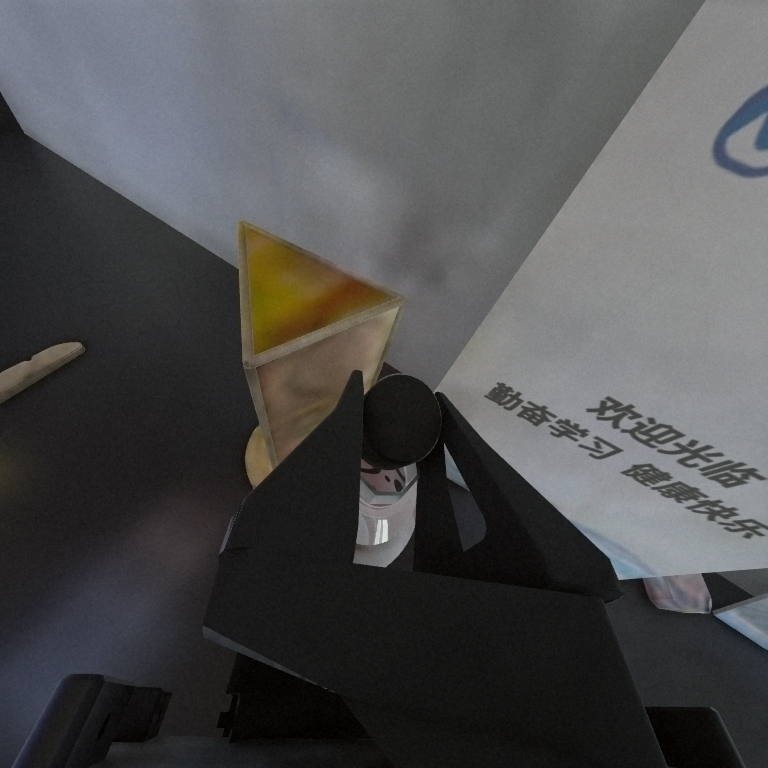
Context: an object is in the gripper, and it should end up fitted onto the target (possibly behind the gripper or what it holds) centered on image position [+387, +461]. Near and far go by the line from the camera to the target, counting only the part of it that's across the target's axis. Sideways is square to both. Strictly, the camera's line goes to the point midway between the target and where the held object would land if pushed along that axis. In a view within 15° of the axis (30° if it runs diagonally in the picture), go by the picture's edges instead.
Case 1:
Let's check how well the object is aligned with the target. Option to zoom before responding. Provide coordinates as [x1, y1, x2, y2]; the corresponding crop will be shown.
[280, 350, 480, 550]
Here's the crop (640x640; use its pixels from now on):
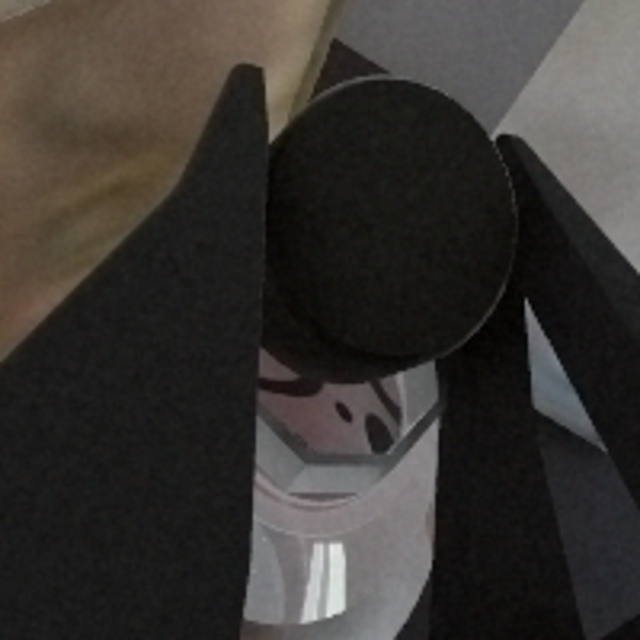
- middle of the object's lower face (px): (348, 244)
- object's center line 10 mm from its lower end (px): (376, 227)
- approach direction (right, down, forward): [-0.23, 0.54, 0.81]
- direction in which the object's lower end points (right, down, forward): [-0.30, 0.31, 0.90]
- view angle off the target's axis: 24 degrees
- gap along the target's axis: 8 mm
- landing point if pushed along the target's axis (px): (333, 271)
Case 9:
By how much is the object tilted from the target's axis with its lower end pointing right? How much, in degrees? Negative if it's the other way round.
-11
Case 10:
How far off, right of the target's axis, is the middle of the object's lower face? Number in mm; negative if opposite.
-7
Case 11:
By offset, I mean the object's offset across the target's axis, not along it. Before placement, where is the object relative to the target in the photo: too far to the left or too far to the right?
It's too far to the left.
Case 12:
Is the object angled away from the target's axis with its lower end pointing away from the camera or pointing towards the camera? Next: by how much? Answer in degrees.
10 degrees away
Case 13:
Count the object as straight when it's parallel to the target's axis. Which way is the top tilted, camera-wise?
Toward the camera.
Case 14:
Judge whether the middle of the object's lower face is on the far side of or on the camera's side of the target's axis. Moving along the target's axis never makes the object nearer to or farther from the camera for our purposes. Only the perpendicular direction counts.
far side
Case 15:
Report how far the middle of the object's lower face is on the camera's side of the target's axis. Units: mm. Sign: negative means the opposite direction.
-9
